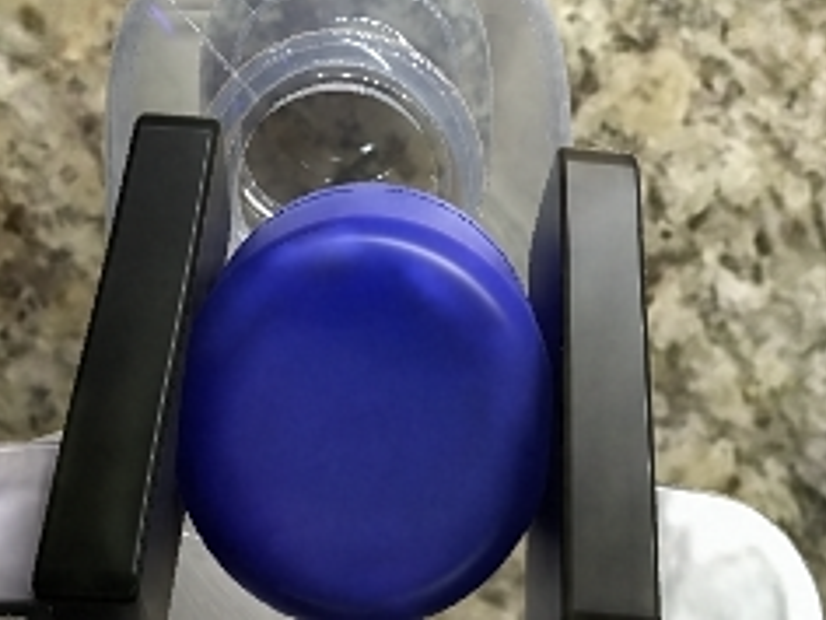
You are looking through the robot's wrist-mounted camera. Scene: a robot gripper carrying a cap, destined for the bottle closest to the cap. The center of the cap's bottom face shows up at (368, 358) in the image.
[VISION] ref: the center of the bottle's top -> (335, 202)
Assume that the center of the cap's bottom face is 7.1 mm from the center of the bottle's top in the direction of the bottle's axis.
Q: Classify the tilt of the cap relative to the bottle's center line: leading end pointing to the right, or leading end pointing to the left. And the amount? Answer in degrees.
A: Right, 1.6°
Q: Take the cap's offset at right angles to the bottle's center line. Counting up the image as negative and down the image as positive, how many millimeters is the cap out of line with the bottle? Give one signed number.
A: +12.9 mm
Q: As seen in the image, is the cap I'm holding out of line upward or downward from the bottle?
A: downward
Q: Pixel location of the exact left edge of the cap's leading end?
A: (197, 359)
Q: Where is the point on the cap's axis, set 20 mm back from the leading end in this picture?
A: (363, 421)
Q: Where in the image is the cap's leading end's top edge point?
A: (369, 182)
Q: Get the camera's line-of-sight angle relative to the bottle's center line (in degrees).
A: 7.3°
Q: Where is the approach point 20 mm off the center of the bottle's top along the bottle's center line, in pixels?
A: (331, 233)
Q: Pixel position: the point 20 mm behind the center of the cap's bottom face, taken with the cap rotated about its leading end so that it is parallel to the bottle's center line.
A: (370, 421)
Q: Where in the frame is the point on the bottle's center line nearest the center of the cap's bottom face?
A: (334, 212)
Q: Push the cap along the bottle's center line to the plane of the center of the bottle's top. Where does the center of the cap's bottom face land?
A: (367, 340)
